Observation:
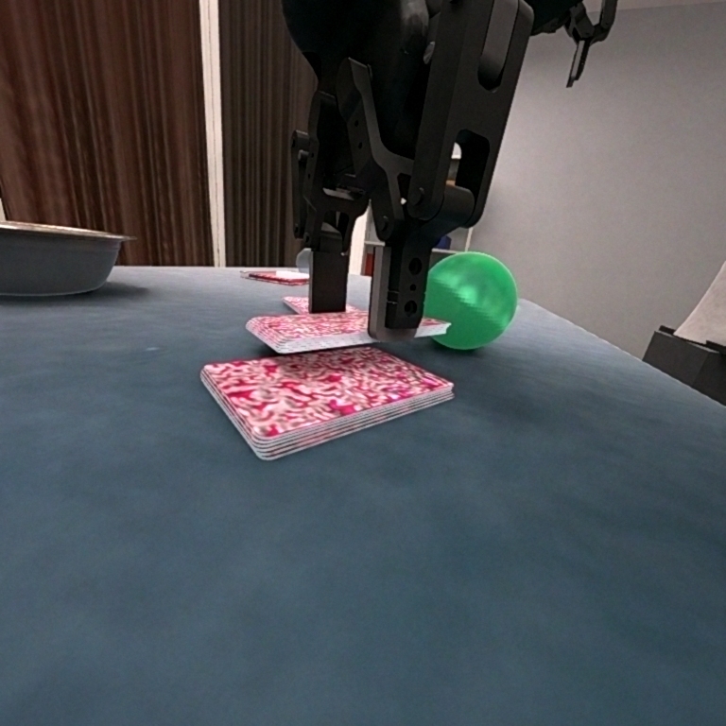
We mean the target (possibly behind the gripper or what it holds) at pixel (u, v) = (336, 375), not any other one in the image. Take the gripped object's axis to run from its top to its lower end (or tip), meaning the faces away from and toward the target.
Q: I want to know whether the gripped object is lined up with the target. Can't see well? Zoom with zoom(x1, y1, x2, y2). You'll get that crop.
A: zoom(110, 80, 550, 520)
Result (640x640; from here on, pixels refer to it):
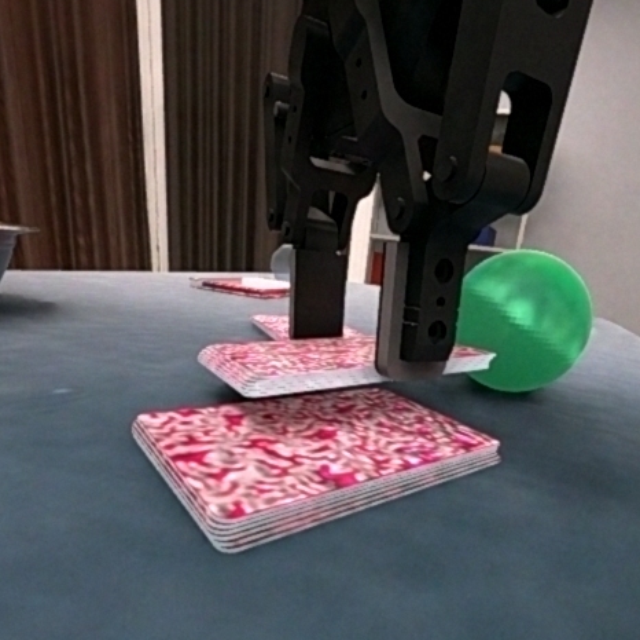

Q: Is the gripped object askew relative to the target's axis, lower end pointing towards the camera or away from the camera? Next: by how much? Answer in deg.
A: towards, 2 degrees

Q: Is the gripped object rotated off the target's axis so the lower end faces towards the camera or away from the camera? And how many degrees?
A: towards, 2 degrees

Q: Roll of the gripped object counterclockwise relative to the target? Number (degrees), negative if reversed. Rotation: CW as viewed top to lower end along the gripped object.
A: -7

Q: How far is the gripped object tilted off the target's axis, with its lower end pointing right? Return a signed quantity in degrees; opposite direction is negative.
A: +5

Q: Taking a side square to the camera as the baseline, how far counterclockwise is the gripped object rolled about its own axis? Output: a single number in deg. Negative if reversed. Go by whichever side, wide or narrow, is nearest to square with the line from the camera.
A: +29

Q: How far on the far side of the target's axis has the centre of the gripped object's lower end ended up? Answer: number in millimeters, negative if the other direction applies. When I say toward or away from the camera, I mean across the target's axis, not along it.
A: +37.1

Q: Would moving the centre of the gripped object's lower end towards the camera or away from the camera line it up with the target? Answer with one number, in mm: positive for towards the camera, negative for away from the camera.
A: +37.1
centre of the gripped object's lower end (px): (343, 363)
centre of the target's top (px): (329, 429)
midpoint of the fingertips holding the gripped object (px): (355, 352)
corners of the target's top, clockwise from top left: (131, 415), (379, 386), (506, 442), (216, 526)
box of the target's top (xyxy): [131, 386, 506, 526]
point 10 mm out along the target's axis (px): (332, 396)
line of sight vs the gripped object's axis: 79 degrees
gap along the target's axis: 10.8 mm
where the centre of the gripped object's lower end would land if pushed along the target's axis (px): (340, 392)
